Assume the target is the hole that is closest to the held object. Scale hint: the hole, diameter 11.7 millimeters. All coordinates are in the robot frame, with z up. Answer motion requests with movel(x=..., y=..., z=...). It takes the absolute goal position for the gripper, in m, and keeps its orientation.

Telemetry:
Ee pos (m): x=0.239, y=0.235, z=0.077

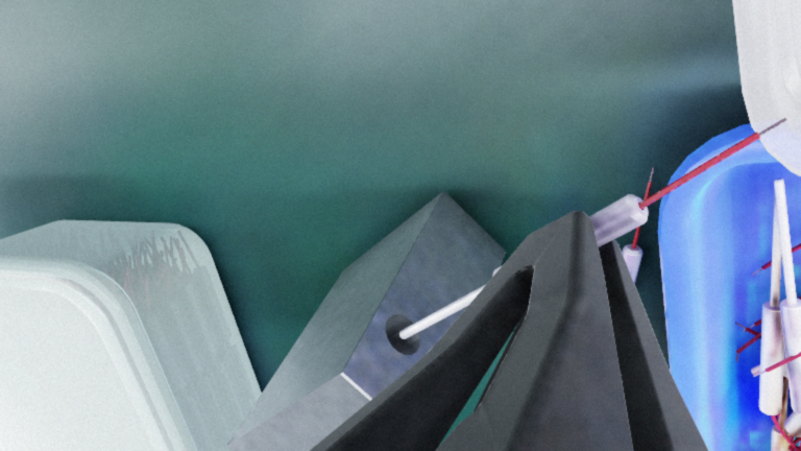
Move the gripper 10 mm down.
movel(x=0.239, y=0.235, z=0.067)
